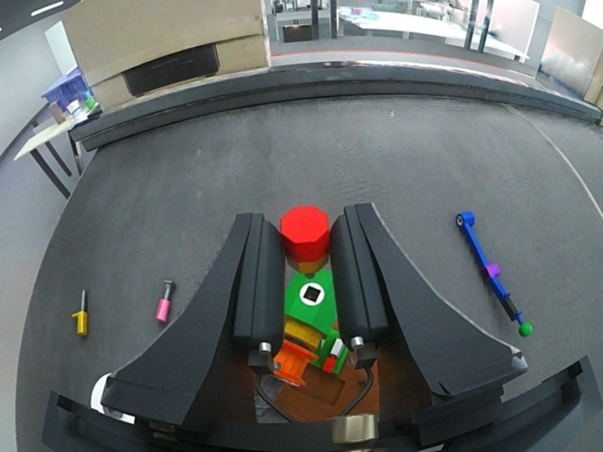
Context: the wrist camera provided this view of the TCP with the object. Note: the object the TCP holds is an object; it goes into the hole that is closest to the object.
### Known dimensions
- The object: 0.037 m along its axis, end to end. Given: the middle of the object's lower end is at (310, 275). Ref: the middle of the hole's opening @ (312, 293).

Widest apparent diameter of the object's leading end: 10 px
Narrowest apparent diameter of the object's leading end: 9 px
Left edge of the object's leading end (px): (305, 276)
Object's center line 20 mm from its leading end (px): (307, 251)
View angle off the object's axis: 28°
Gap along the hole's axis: 2.49 cm
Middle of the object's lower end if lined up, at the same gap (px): (310, 274)
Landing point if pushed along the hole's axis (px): (311, 295)
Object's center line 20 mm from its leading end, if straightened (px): (308, 254)
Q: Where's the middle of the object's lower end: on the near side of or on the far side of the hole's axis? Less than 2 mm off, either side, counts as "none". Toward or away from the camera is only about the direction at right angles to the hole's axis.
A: none
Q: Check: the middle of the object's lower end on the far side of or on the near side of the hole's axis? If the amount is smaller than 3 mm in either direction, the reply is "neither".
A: neither
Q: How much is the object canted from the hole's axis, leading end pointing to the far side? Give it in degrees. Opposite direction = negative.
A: -4
